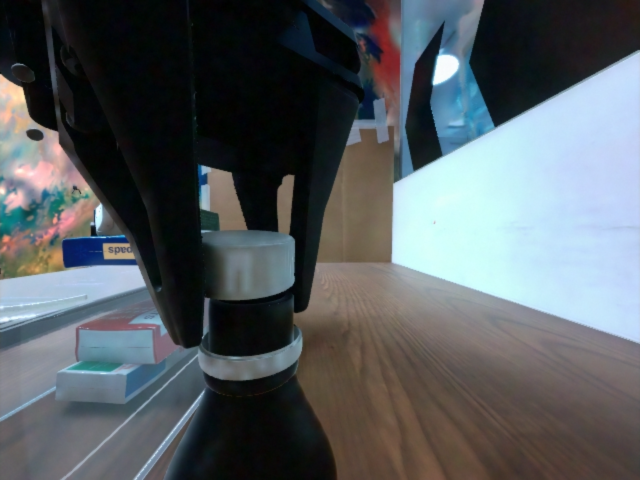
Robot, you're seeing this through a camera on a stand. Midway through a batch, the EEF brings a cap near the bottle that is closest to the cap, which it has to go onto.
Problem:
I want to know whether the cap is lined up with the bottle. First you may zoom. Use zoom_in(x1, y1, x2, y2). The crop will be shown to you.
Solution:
zoom_in(120, 190, 320, 390)
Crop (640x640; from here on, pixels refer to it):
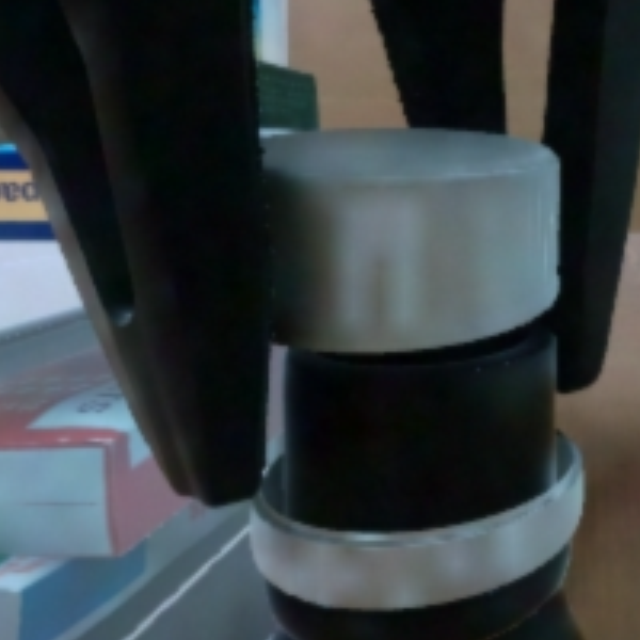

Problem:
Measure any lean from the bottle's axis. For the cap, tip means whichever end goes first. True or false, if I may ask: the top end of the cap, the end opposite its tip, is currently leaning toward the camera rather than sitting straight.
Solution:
True

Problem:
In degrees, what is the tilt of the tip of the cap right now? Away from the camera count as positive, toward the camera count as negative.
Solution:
+8°

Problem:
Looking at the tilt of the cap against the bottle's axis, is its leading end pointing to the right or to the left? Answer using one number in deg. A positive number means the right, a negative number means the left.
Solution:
0

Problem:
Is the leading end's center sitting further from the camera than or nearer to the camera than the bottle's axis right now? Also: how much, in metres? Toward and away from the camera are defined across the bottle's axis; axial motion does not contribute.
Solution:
0.001 m further

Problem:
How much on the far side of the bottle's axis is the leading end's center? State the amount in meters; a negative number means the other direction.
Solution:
0.001
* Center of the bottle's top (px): [424, 336]
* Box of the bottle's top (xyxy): [282, 307, 556, 375]
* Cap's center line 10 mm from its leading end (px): [397, 186]
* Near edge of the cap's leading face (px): [394, 353]
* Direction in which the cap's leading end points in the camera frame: [-0.05, 0.99, 0.16]
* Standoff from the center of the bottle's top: 0.004 m
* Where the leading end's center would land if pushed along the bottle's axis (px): [397, 335]
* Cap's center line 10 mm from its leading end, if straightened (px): [397, 185]
